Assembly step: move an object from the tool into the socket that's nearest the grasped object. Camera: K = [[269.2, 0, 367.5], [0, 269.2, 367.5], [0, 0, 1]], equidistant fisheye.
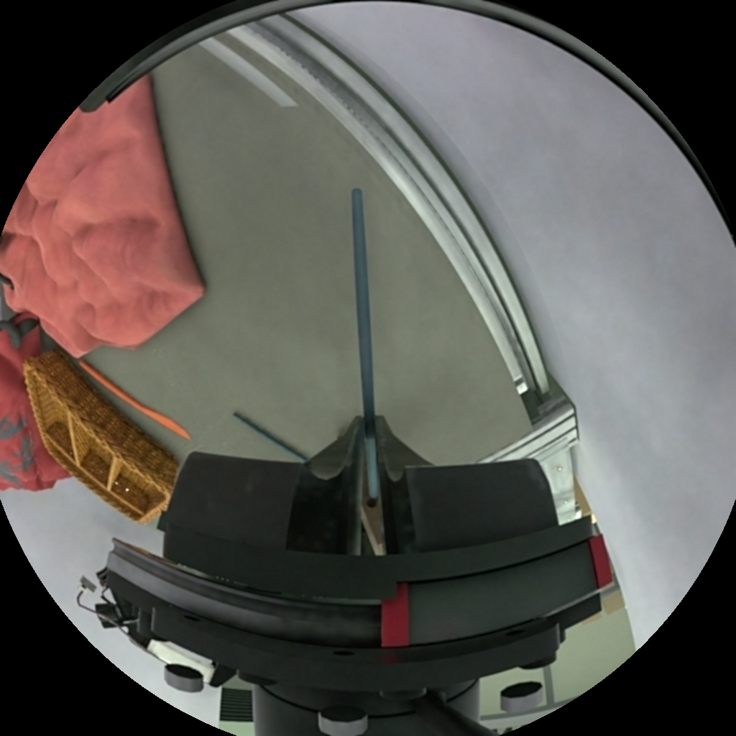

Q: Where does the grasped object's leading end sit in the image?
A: (374, 494)
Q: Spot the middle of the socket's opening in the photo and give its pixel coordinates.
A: (371, 503)
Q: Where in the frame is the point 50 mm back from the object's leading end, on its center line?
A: (371, 458)
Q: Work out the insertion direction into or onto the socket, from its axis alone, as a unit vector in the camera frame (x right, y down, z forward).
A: [0.04, 0.82, 0.57]
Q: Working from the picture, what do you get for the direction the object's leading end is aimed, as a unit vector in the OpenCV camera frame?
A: [0.04, 0.82, 0.58]
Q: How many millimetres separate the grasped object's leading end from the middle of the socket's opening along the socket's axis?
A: 2.9 mm
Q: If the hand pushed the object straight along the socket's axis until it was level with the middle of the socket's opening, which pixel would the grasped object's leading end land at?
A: (374, 496)
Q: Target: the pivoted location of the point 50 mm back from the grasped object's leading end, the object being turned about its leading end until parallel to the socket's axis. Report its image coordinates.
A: (371, 457)
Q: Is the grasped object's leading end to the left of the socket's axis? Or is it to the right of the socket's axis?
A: right
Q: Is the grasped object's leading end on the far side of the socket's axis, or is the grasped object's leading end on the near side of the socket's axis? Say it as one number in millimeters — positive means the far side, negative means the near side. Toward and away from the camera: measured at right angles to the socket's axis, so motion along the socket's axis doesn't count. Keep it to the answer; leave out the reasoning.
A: +6.1
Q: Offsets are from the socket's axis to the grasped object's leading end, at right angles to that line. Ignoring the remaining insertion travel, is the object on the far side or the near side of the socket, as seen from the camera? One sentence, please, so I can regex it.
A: It is on the far side.
